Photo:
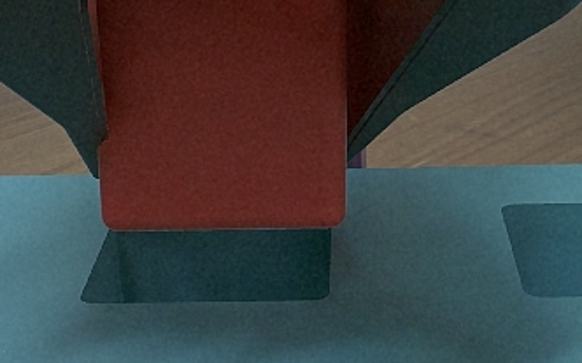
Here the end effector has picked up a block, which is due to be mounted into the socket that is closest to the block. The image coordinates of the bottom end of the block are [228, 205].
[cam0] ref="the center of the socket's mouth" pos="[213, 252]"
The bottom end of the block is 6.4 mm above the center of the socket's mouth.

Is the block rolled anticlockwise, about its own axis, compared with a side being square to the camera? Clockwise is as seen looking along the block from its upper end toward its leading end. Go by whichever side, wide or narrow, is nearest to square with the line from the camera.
No
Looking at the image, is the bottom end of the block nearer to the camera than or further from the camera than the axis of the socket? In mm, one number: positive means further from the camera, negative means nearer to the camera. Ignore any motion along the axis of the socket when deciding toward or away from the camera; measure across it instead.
6.1
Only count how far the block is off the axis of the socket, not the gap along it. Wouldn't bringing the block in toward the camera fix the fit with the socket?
Yes
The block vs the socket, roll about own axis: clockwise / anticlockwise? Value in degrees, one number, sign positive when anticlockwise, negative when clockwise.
2
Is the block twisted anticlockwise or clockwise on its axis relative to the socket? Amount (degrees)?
Anticlockwise, 2°
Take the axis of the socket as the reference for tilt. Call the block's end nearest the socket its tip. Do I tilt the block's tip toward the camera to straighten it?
No.
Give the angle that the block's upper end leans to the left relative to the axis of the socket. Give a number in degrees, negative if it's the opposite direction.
-2
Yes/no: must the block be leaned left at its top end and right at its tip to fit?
yes
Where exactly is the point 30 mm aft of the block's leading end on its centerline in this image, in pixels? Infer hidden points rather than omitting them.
[223, 37]
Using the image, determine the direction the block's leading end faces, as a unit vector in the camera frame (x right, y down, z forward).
[0.02, 0.95, 0.32]
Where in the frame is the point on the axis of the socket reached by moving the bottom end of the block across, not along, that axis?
[211, 219]
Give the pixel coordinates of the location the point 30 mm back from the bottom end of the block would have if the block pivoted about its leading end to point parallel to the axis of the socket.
[219, 41]
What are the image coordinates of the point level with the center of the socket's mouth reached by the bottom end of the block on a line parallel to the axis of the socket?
[230, 238]
